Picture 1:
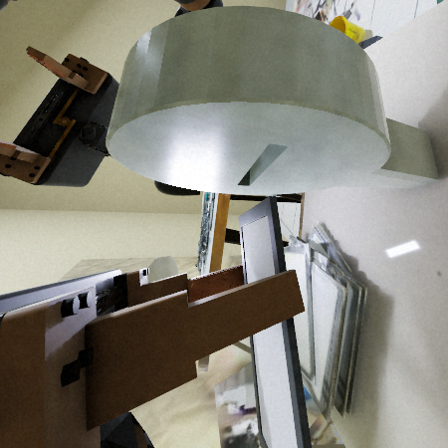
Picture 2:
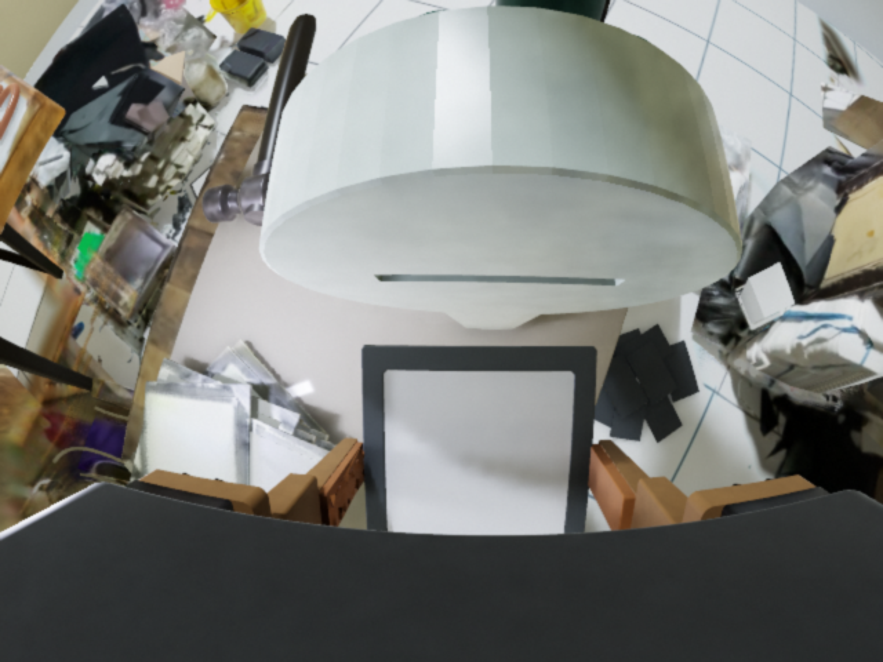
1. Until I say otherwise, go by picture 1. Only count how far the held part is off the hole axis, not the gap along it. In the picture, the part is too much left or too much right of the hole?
Too much left

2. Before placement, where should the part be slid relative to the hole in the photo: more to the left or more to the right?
It should be slid more to the right.

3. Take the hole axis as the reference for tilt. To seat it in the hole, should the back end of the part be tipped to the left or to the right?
left

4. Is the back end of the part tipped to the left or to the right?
right

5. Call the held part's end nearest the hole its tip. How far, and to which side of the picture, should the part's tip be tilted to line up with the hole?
8° to the right

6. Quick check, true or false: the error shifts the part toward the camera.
False
